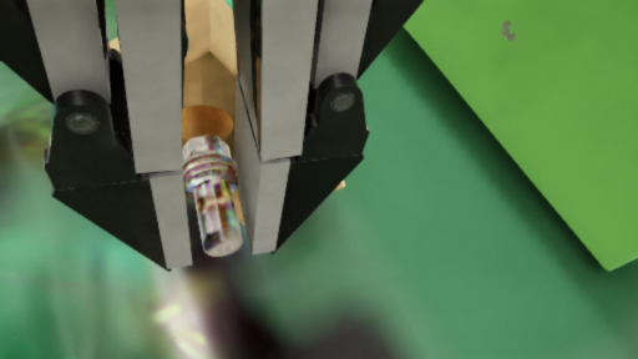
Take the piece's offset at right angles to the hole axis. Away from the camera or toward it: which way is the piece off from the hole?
away
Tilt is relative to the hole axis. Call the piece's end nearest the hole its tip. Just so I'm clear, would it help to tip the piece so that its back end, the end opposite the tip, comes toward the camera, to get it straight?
Yes
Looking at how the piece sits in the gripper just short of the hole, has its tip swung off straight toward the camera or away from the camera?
Its tip has swung 2° toward the camera.
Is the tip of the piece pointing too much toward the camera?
Yes
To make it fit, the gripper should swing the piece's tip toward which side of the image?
Right
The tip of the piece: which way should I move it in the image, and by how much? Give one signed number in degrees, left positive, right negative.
-9°
